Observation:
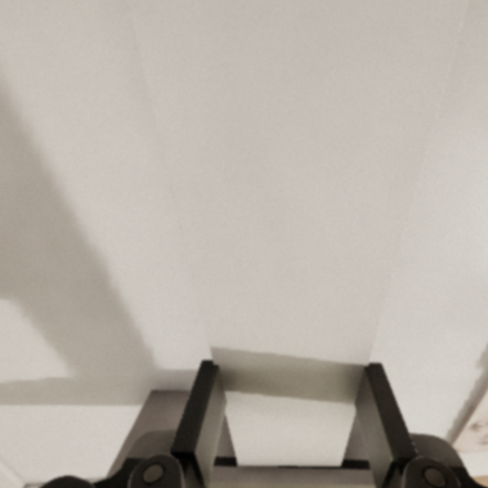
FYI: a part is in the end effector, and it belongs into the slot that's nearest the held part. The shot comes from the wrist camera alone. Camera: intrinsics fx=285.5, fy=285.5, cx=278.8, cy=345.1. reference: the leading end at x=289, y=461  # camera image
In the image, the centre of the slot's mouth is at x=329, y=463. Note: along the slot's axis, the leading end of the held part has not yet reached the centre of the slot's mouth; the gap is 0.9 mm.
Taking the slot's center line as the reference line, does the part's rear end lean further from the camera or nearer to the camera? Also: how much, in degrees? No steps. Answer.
nearer, 5°
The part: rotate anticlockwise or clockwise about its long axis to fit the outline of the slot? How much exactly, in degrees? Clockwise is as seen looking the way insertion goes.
0°
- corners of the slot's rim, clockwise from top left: x=278, y=458, x=379, y=460, x=382, y=470, x=277, y=467
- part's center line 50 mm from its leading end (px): x=290, y=404
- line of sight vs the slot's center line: 31°
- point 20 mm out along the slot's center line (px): x=333, y=441
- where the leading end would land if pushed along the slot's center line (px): x=289, y=462
